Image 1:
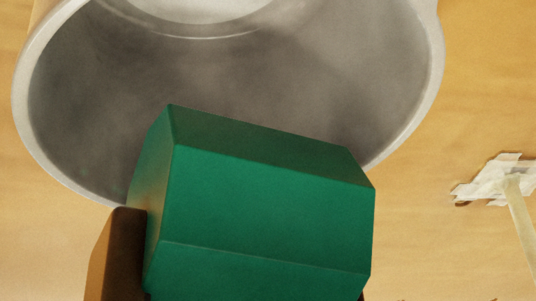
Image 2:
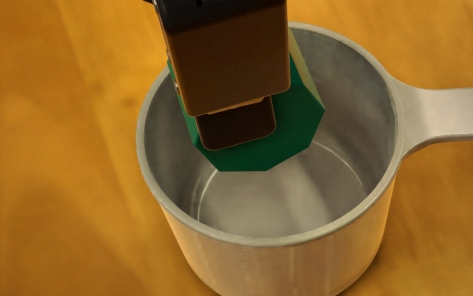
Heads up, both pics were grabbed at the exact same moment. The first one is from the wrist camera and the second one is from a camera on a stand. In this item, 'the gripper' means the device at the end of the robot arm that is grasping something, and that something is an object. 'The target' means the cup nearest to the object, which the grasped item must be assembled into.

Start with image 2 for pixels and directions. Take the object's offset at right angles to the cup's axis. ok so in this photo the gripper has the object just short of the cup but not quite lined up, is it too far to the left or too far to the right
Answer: too far to the right

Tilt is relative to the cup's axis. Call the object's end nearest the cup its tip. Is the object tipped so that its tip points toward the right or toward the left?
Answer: Its tip points toward the right.

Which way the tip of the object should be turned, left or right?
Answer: It should be turned to the left.

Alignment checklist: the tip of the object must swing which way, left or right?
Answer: left

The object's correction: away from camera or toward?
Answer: Away from the camera.

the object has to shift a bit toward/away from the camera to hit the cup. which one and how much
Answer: away, 1 mm

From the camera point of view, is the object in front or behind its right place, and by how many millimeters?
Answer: In front, 1 mm

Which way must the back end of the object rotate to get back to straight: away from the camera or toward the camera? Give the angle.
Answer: Toward the camera, 3°
